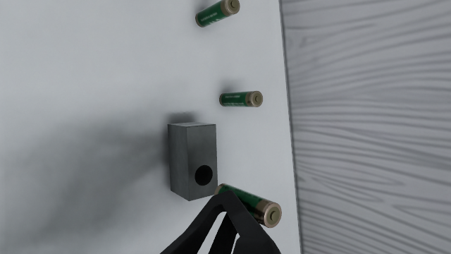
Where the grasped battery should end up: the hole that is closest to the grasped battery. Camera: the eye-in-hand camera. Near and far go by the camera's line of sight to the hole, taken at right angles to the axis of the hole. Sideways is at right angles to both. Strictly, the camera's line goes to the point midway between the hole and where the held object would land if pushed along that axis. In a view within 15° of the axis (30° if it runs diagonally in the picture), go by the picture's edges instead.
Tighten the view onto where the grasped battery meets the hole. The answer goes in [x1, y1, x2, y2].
[150, 94, 310, 254]
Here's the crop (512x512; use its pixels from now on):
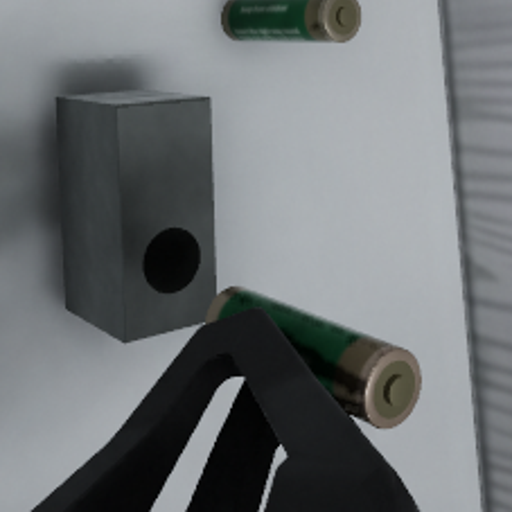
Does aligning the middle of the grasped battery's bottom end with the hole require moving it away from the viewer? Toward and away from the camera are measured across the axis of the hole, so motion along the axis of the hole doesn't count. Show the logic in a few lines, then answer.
Leading end at (230, 317), hole at (172, 260)
Gap along the axis ≈ 39.6 mm
Pushed straight in, it lands at (140, 277)
Its miss has a component of 22.8 px toward the viewer
Scale that way ≈ 3.31 px/mm
Offset = 22.8 / 3.31 = 6.9 mm
Answer: Yes
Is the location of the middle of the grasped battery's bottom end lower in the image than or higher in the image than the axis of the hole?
Lower
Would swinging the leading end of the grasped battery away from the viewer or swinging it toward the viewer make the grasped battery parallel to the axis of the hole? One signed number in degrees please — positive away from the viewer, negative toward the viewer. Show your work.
If it were straight, the grasped battery would be seen about 38° from end-on
It's seen about 39° from end-on
Its rear end leans 39 - 38 = 1° away from the viewer, so its leading end points toward the viewer
Answer: 1
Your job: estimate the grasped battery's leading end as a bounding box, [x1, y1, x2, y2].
[203, 285, 256, 349]
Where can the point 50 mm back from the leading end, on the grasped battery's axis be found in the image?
(398, 391)
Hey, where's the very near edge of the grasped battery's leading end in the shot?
(206, 307)
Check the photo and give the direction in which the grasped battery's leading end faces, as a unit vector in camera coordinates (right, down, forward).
[-0.58, -0.06, 0.81]
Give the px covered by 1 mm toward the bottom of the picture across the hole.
4.0
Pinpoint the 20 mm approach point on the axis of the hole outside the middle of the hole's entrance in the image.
(215, 277)
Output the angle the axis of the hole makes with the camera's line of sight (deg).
34°
